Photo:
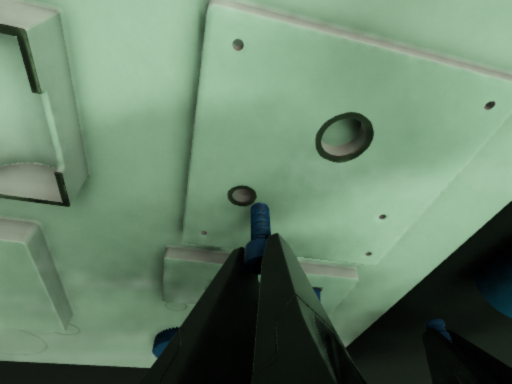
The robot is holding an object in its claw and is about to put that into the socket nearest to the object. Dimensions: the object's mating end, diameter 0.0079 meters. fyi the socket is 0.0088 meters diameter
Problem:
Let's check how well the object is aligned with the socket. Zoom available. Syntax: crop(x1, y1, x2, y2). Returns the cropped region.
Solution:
crop(200, 160, 320, 280)
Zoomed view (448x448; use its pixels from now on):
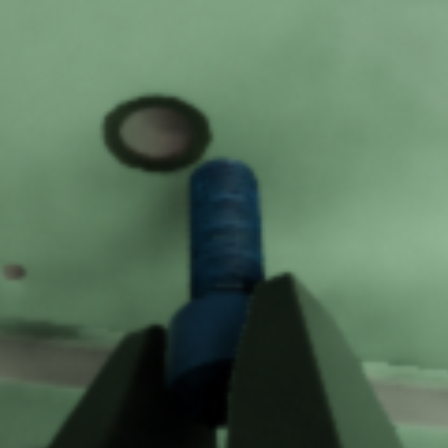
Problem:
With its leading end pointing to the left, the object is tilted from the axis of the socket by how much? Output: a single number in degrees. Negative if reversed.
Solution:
0
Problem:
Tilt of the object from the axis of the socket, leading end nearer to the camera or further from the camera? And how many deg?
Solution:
1 deg nearer
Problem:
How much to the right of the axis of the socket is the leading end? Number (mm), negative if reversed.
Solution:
7.6
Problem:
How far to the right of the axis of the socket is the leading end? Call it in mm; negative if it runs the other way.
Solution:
7.6
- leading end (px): [223, 182]
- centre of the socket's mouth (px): [156, 135]
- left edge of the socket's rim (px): [119, 135]
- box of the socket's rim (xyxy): [119, 107, 194, 161]
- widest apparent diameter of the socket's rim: 75 px
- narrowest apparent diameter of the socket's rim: 54 px
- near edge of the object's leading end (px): [223, 158]
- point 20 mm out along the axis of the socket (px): [155, 266]
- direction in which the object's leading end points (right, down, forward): [-0.02, -0.69, 0.72]
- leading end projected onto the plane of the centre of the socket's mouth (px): [221, 133]
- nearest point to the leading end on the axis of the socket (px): [156, 184]
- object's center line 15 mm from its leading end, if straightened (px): [228, 287]
